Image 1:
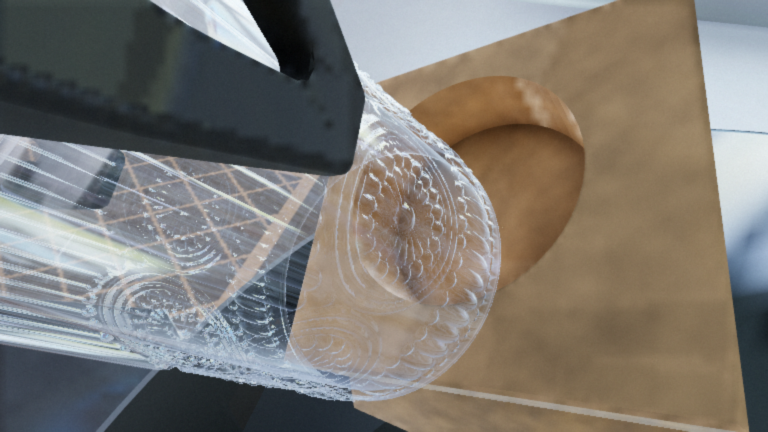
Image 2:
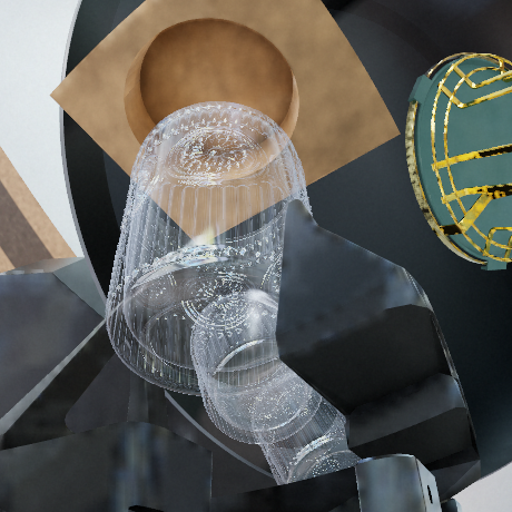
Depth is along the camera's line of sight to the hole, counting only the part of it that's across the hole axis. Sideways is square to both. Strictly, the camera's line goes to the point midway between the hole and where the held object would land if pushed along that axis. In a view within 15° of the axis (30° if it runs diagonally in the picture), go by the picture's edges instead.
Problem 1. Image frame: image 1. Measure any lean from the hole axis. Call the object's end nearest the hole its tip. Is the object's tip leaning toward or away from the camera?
It's leaning away from the camera.
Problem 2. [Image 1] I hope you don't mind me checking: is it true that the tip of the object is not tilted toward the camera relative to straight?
Yes
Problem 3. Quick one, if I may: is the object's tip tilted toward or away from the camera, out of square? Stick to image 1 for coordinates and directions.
Away
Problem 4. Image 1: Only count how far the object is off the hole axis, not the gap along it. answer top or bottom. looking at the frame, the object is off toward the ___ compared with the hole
bottom
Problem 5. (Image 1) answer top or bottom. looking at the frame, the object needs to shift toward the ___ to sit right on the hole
top
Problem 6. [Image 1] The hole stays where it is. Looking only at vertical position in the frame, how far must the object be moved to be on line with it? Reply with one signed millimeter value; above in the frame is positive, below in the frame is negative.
+34.3 mm
